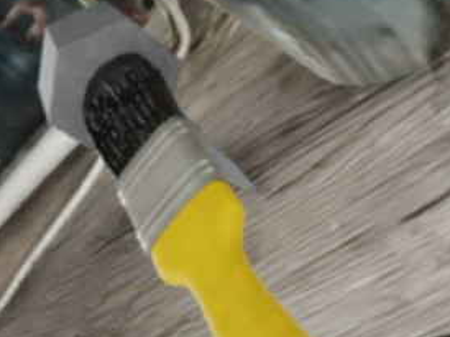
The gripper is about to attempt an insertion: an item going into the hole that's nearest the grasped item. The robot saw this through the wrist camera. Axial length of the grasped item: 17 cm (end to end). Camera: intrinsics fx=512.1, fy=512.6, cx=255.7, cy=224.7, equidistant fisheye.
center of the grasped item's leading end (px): (120, 98)
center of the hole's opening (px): (116, 91)
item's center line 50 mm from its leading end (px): (177, 202)
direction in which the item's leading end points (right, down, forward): [-0.46, -0.67, 0.59]
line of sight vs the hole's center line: 23°
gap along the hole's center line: 18 mm
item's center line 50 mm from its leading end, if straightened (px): (172, 170)

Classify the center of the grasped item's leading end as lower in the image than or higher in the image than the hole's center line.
higher

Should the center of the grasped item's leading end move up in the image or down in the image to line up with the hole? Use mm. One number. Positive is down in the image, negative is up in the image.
+4

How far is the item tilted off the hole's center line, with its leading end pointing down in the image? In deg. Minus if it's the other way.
-11

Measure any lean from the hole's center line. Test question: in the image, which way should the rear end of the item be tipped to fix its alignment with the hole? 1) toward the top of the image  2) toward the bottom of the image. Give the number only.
1

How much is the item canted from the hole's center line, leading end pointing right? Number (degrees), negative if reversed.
-1
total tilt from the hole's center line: 11°
